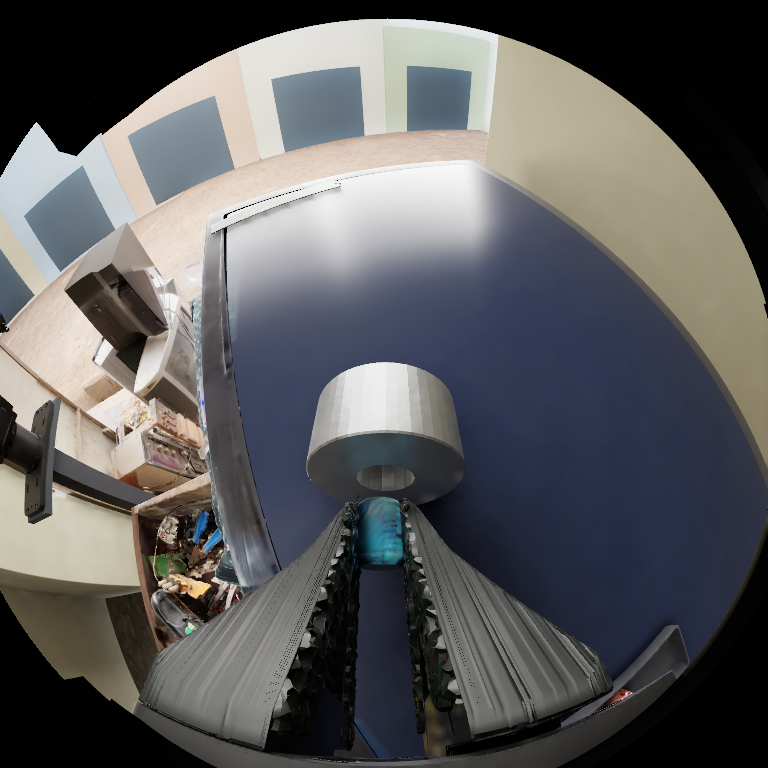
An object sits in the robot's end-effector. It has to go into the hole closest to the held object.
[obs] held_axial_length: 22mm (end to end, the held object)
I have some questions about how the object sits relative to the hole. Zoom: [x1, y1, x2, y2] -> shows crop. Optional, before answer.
[340, 410, 530, 600]
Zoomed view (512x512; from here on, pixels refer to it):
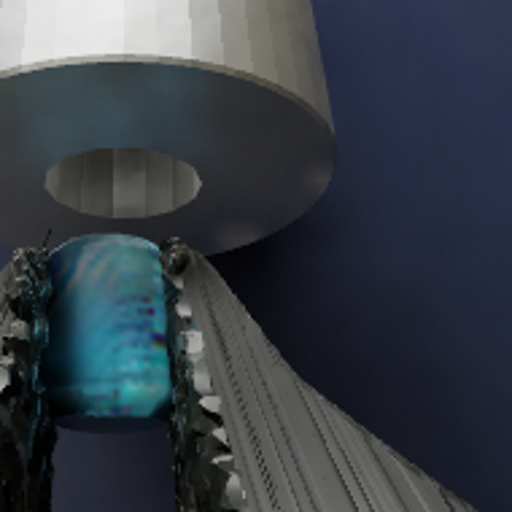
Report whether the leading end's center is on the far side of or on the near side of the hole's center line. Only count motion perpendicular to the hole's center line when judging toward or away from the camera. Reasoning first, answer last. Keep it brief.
Leading end at (109, 253), hole at (122, 185)
Gap along the axis ≈ 10.8 mm
Pushed straight in, it lands at (110, 179)
Its miss has a component of 6.6 px to the near side
Scale that way ≈ 3.5 px/mm
Offset = 6.6 / 3.5 = 1.9 mm
So: Near side
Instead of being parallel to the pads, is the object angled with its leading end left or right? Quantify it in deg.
1° right
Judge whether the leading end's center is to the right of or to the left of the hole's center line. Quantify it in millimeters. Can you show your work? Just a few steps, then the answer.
Leading end at (109, 253), hole at (122, 185)
Gap along the axis ≈ 10.8 mm
Pushed straight in, it lands at (110, 179)
Its miss has a component of 12.5 px left
Scale that way ≈ 7.57 px/mm
Offset = 12.5 / 7.57 = 1.7 mm
So: 1.7 mm left
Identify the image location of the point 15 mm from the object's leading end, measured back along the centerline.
(108, 367)
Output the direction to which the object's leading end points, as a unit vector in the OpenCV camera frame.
[0.00, -0.69, 0.72]
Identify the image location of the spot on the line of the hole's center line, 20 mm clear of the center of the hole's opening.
(121, 327)
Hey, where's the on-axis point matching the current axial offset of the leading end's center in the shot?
(122, 259)
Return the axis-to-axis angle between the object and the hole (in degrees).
1
